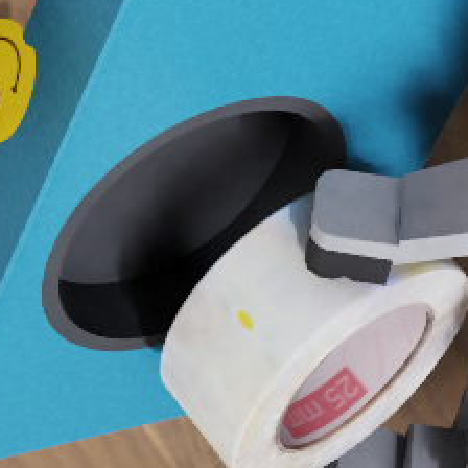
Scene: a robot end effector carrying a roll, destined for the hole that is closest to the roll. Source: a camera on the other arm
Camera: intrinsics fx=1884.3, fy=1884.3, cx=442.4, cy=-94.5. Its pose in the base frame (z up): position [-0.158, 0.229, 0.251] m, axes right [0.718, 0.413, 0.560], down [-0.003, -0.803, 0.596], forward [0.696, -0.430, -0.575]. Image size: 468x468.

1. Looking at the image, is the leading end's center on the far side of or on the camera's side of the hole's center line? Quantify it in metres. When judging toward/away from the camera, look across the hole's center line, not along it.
Far side, 0.0228 m
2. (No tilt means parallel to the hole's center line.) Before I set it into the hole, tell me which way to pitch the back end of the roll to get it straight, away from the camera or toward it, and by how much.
Toward the camera by 5°
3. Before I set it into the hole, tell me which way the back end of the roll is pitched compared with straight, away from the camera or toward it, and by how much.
Away from the camera by 5°
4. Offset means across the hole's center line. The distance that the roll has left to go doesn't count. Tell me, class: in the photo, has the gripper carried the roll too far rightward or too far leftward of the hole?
It has carried it too far rightward.
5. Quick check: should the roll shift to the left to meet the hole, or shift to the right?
It should shift to the left.
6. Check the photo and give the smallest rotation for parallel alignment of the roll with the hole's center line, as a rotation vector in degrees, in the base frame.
[-1, -7, 0]
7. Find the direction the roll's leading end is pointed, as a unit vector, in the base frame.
[-0.12, 0.01, -0.99]
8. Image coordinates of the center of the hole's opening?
[198, 228]
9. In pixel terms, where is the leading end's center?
[277, 289]
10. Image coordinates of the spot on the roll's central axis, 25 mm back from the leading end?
[345, 368]
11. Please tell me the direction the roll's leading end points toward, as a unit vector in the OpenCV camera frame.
[-0.64, -0.60, 0.48]
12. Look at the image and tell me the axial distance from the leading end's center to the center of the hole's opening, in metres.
0.0112 m
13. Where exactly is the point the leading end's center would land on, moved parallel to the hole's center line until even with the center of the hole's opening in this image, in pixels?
[252, 254]
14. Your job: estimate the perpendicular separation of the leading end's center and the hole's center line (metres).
0.0237 m
